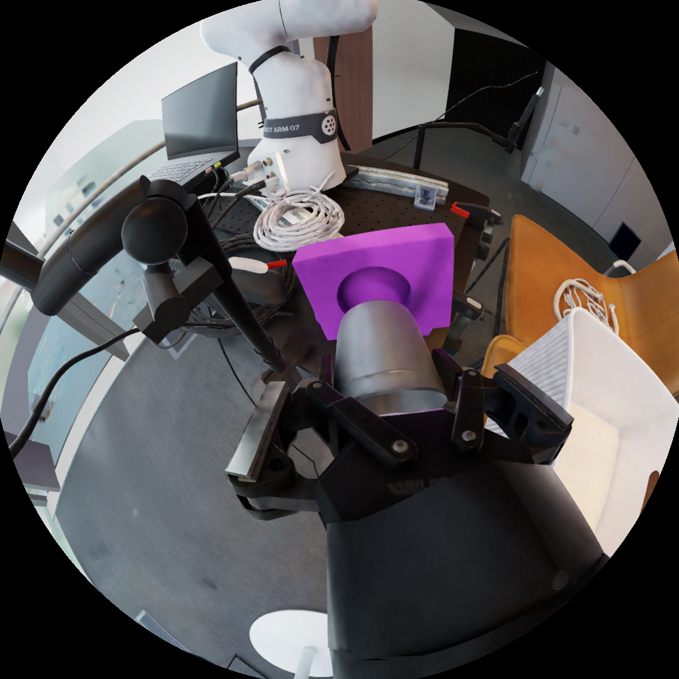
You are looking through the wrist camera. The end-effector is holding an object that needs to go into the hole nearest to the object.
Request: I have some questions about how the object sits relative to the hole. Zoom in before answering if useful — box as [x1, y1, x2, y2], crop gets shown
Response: [260, 230, 500, 470]
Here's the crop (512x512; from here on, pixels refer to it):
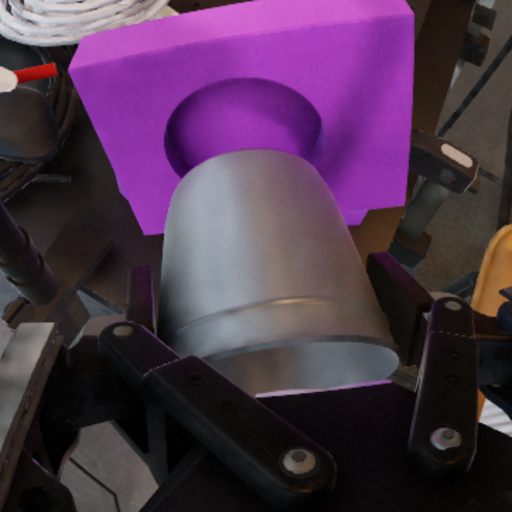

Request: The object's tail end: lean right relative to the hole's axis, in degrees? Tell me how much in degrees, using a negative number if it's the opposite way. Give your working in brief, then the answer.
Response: Leading end at (247, 198)
50 mm back along its center line: (267, 322)
If it were straight, that would be at (249, 314)
The difference has a component of 19.1 px right
At about 3.17 px/mm, that's 19.1 / 3.17 = 6.0 mm
Its tail end leans asin(6.0 / 50) = 7° that way, so its leading end points left
Answer: 7

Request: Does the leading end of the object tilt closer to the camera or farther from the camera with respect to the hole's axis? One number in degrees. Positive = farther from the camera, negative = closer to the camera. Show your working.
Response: If it were straight, the object would be seen about 46° from end-on
It's seen about 53° from end-on
Its tail end leans 53 - 46 = 7° farther from the camera, so its leading end points closer to the camera
Answer: -7

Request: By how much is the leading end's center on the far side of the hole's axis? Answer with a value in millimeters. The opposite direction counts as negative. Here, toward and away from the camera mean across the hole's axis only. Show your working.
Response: Leading end at (247, 198), hole at (245, 145)
Gap along the axis ≈ 26.7 mm
Pushed straight in, it lands at (245, 151)
Its miss has a component of 5.6 px farther from the camera
Scale that way ≈ 1.88 px/mm
Offset = 5.6 / 1.88 = 3.0 mm
Answer: 3.0

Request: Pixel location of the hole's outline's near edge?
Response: (241, 77)

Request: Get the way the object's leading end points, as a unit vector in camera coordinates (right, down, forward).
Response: [-0.05, -0.83, 0.56]

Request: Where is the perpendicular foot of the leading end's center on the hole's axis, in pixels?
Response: (246, 192)
